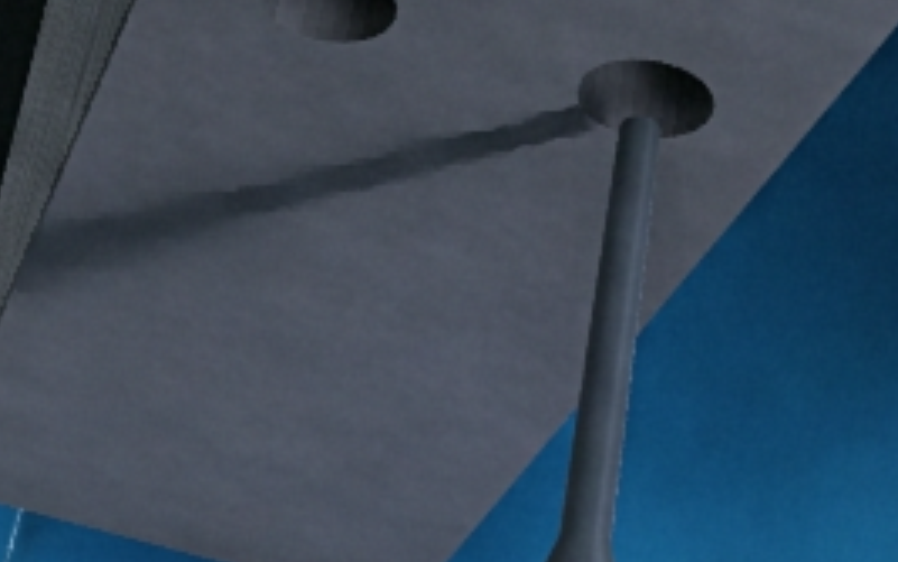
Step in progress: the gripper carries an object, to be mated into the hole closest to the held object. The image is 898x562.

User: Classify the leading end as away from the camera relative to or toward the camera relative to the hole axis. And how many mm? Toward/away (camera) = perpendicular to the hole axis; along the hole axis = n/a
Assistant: away, 0.2 mm

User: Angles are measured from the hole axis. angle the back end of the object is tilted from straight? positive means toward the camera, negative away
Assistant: +5°

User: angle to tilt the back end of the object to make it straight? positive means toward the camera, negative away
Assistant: -5°

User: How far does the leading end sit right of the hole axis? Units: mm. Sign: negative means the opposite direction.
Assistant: -0.1

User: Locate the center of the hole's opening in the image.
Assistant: (645, 99)

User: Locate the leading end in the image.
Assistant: (640, 129)

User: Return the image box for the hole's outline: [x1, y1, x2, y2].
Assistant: [576, 59, 714, 138]

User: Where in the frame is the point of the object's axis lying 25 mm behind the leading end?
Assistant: (590, 497)

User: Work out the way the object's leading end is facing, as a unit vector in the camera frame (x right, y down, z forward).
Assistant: [0.13, -0.83, 0.54]

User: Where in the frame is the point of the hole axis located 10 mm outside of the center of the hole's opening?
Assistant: (625, 247)

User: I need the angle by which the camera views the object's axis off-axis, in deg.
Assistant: 52 deg

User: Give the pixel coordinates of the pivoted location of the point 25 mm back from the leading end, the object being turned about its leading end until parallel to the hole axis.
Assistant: (587, 517)

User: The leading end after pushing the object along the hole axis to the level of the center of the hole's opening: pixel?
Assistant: (643, 101)

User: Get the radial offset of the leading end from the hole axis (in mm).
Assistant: 0.2 mm
